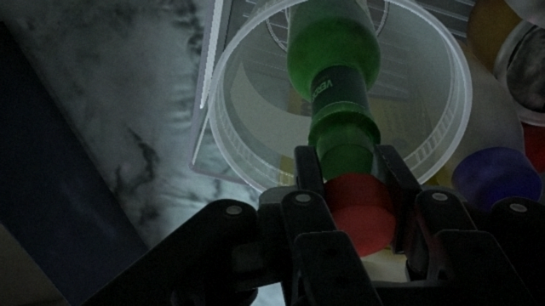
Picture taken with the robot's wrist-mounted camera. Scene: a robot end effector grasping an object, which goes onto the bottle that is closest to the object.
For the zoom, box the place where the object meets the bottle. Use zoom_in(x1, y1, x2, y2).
zoom_in(250, 90, 440, 280)
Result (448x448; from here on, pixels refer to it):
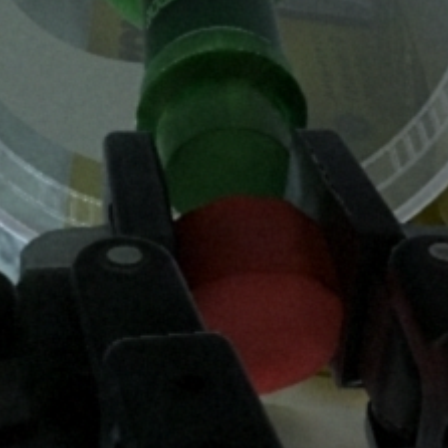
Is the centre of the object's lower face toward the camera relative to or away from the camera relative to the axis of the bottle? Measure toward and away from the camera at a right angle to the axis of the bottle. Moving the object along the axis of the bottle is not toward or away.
Toward
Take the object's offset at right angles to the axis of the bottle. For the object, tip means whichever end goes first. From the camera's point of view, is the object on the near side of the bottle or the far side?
The near side.
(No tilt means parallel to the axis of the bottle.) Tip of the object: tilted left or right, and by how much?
Left by 5°
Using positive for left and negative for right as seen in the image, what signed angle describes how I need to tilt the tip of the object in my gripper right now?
-5°
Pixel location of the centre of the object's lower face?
(237, 260)
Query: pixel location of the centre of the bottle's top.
(228, 181)
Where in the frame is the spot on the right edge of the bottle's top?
(296, 174)
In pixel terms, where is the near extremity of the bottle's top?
(222, 128)
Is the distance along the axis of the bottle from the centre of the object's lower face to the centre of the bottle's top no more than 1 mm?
No
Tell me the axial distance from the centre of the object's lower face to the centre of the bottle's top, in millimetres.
21.0 mm
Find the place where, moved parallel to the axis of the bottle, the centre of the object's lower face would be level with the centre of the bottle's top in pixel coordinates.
(226, 165)
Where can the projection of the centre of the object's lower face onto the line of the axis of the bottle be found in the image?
(239, 276)
